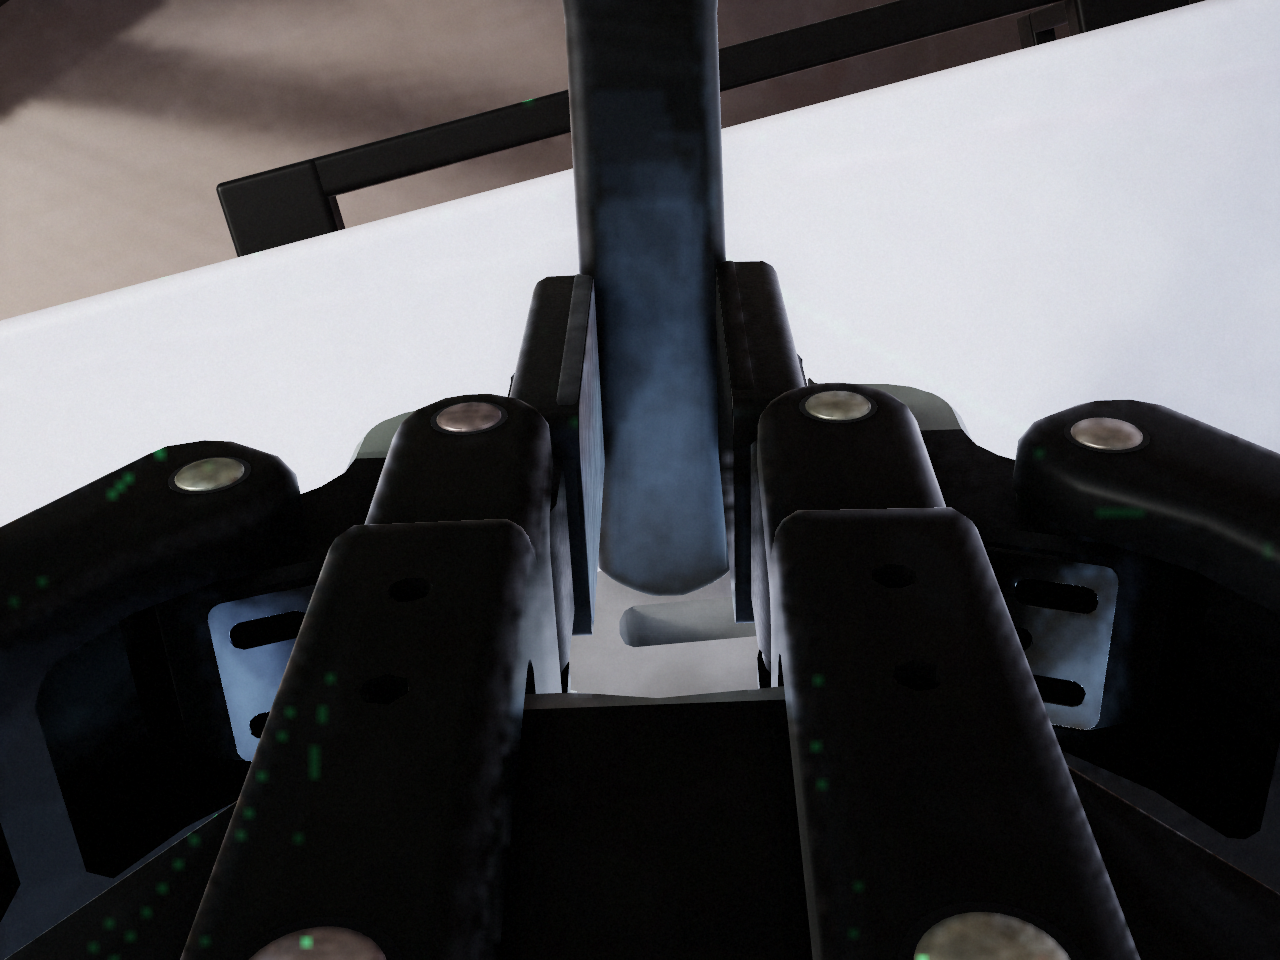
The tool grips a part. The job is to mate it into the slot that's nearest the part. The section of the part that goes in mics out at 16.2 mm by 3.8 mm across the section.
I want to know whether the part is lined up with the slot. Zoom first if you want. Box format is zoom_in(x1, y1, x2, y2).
zoom_in(330, 140, 1030, 840)
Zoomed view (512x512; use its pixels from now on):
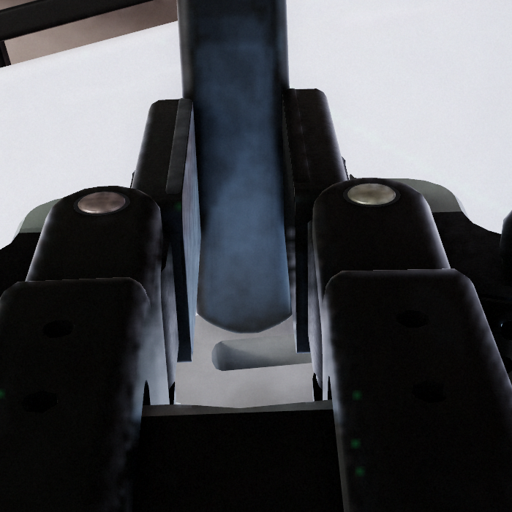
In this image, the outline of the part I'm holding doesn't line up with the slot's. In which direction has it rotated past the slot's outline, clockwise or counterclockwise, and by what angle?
Clockwise, 3°.
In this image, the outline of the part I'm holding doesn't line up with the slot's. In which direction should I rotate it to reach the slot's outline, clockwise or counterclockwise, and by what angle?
Counterclockwise, 3°.
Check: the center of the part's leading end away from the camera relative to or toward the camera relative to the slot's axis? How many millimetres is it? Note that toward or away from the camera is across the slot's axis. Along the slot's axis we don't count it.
Away, 1 mm
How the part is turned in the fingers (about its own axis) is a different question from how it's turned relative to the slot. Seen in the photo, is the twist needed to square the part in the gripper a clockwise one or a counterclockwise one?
It's a counterclockwise twist.
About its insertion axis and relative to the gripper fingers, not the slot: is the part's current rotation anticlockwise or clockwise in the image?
clockwise
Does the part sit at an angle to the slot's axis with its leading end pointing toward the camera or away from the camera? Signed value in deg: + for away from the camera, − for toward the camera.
1
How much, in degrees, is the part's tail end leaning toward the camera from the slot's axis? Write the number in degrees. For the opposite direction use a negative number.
1
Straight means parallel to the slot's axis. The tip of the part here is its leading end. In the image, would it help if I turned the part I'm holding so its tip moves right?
Yes
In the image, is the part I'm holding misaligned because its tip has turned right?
No
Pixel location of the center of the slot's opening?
(276, 350)
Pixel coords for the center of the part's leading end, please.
(246, 330)
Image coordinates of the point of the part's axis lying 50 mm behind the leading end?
(234, 26)
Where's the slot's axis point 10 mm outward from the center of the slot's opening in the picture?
(271, 297)
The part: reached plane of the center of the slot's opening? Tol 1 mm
No
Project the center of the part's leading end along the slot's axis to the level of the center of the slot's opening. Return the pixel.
(249, 351)
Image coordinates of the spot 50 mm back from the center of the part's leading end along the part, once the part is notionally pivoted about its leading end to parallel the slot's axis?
(214, 25)
